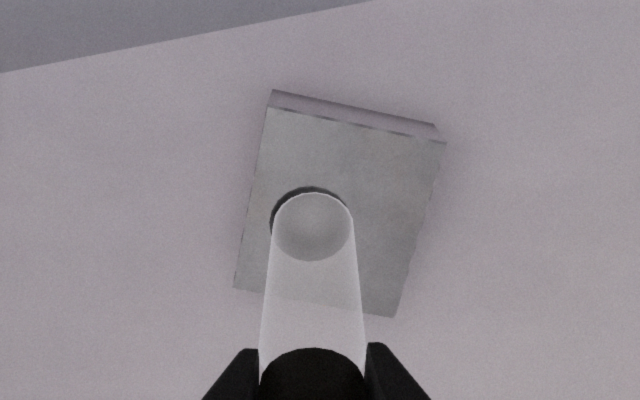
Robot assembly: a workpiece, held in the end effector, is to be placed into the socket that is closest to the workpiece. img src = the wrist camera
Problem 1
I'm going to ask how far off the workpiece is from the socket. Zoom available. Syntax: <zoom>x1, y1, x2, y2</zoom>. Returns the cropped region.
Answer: <zoom>190, 20, 570, 400</zoom>
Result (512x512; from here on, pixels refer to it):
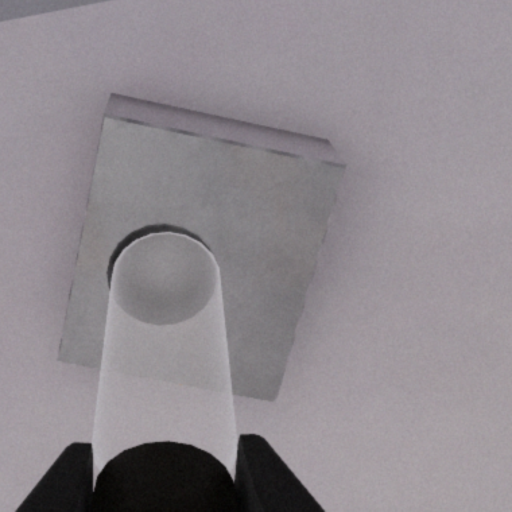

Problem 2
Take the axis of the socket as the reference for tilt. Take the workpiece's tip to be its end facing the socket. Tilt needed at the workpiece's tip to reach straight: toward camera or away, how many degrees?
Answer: Away, 8°

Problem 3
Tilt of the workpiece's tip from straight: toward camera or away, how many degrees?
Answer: Toward, 8°

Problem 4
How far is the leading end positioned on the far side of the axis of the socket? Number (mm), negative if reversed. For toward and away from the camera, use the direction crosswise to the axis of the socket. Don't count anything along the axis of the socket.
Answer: -1

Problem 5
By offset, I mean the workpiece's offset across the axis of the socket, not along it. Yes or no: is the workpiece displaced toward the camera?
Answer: Yes

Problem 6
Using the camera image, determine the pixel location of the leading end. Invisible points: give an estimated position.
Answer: (166, 276)

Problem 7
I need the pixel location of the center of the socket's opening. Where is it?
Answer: (162, 275)

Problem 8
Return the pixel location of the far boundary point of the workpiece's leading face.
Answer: (165, 321)

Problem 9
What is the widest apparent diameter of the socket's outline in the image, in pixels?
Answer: 111 px

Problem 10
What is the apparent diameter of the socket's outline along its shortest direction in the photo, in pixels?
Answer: 101 px

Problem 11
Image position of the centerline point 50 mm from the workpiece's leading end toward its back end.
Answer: (164, 456)

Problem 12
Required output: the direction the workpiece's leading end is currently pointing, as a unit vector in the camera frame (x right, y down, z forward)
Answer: [-0.01, -0.48, 0.88]

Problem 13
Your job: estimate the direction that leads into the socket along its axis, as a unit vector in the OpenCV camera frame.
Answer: [0.00, -0.35, 0.94]

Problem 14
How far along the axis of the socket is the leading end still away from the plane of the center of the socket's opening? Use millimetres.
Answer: 2 mm

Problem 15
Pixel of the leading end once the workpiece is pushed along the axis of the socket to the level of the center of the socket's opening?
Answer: (166, 272)
